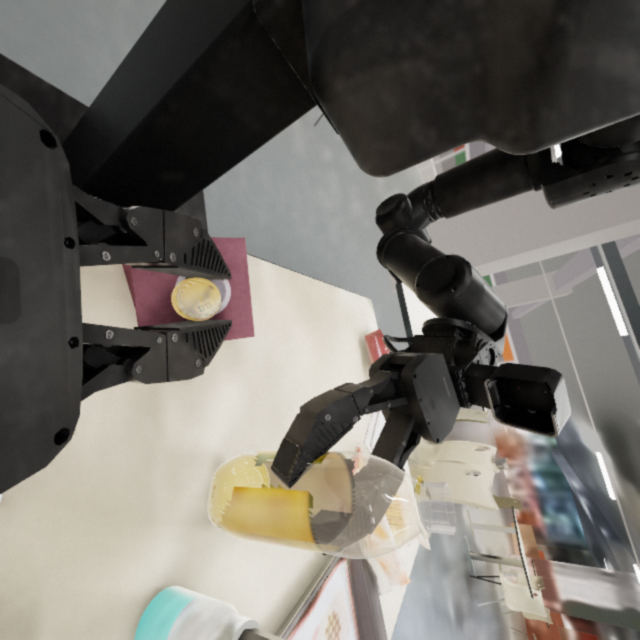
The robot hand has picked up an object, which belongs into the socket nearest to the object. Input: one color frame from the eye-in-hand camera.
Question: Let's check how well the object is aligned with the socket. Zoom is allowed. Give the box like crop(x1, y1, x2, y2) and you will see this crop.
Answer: crop(130, 220, 250, 340)
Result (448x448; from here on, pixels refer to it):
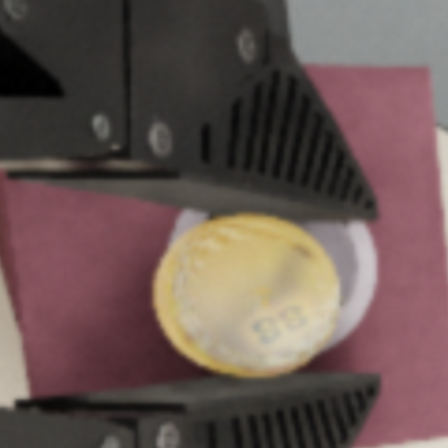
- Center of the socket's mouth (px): [276, 265]
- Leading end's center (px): [241, 295]
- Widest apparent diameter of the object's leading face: 169 px
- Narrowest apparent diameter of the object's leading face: 155 px
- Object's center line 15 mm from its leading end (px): [257, 296]
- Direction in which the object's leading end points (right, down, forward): [-0.57, -0.07, 0.82]
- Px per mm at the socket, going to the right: 5.1
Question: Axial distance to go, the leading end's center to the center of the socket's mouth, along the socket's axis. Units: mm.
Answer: Unclear from nearly end-on: roughly 2 to 27 mm. A side view would help.
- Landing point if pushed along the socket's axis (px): [239, 295]
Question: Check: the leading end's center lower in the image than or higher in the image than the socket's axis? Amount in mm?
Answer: Lower, 6.3 mm
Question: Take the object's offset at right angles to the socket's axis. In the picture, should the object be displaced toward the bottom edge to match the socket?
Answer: No
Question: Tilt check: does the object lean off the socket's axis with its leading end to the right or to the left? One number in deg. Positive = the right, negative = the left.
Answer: -9
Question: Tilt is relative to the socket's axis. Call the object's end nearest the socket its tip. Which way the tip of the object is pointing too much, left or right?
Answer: It points too much to the left.
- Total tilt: 9°
